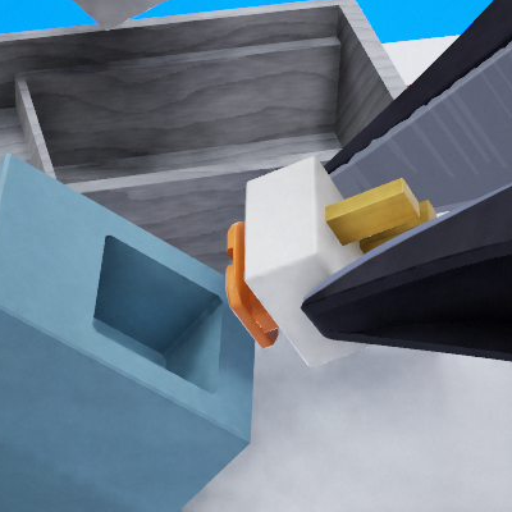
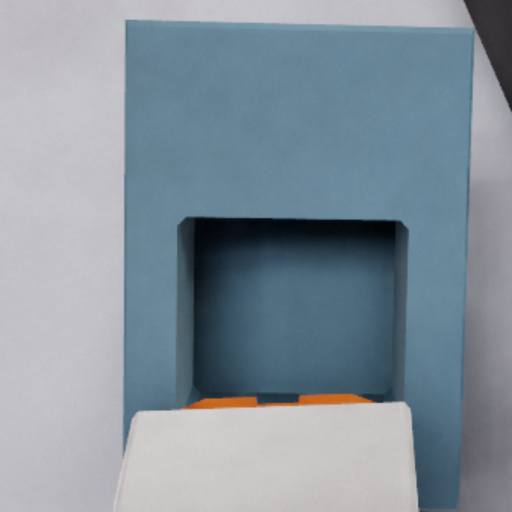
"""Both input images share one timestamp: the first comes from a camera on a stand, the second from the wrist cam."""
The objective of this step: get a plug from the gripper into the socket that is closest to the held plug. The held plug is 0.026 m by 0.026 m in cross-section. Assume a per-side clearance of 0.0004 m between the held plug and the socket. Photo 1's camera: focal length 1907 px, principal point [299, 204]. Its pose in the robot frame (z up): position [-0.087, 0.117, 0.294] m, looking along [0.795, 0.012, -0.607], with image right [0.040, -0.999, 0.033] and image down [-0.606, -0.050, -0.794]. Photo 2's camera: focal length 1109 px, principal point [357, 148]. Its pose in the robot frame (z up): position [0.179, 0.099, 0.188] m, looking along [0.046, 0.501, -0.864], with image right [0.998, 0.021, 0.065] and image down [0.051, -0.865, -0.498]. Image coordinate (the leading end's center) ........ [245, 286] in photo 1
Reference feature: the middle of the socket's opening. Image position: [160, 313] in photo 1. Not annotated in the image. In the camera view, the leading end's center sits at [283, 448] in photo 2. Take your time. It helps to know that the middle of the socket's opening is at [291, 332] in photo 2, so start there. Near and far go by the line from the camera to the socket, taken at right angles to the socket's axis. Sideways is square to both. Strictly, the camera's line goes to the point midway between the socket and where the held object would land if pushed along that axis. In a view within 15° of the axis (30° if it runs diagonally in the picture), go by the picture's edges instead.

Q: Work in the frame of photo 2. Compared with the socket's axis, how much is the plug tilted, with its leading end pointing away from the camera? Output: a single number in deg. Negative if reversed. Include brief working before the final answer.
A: If it were straight, the plug would be seen about 20° from end-on
It's seen about 46° from end-on
Its rear end leans 46 - 20 = 26° farther from the camera, so its leading end points closer to the camera
Answer: -26

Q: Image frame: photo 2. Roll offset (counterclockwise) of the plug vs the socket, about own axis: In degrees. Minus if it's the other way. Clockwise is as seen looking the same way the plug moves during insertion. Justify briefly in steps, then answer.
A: Across its leading end, its midline runs from [179, 451] to [386, 444]
Matched to the socket, that would run from [179, 446] to [386, 449]
So it's rolled about 4° counterclockwise
Answer: 4

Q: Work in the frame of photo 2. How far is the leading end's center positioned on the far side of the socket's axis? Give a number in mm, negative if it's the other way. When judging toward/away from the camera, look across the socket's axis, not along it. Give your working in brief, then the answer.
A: Photo 2: leading end at [283, 448], socket at [291, 332]
Photo 1: leading end at [245, 286], socket at [160, 313]
Let g be the gap along the axis, d the offset away from photo 2's camera, and s the offset to the right in photo 2
s ≈ 0.0 mm
In photo 2 it looks 12.0 mm out along the axis: 0.25 g + 0.97 d = 12.0
In photo 1 it looks 14.0 mm out along the axis: 0.81 g + 0.21 d + 0.54 s = 14.0
Solving: g = 15.1 mm, d = 8.5 mm
Answer: 8.5

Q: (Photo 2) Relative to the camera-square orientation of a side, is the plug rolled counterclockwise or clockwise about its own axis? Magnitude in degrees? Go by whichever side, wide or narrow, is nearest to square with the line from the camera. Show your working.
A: Across its leading end, its midline runs from [179, 451] to [386, 444]
Square to the camera, that would run from [179, 443] to [386, 452]
So it's rolled about 6° counterclockwise
Answer: counterclockwise, 6 deg

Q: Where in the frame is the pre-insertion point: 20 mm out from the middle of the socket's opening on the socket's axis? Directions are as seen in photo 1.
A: [223, 246]

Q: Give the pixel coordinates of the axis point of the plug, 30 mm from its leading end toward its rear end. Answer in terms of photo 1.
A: [395, 231]

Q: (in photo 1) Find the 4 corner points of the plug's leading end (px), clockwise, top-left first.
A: [225, 217], [266, 273], [265, 357], [223, 301]

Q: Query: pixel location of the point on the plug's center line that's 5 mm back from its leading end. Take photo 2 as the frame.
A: [281, 485]

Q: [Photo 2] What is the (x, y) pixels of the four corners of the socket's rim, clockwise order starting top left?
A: [177, 216], [408, 220], [402, 444], [175, 442]

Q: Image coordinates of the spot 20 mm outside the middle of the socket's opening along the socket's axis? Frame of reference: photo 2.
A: [287, 383]

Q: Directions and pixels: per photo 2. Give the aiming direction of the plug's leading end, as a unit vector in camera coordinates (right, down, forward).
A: [-0.02, -0.52, 0.86]

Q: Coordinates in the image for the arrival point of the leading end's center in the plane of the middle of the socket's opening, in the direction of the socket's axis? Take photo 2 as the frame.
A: [286, 402]

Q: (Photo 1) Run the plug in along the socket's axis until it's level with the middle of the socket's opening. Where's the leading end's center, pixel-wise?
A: [197, 335]

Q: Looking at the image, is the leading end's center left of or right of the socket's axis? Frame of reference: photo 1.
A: right

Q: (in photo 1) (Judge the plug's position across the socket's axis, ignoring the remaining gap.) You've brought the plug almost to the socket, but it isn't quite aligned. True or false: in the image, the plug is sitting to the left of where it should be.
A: False
